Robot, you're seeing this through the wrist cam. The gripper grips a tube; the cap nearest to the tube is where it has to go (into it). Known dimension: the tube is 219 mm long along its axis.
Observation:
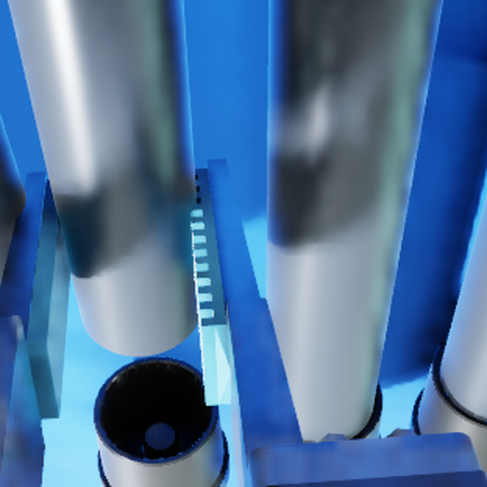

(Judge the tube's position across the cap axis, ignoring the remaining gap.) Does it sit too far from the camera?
Yes.
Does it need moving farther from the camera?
No.
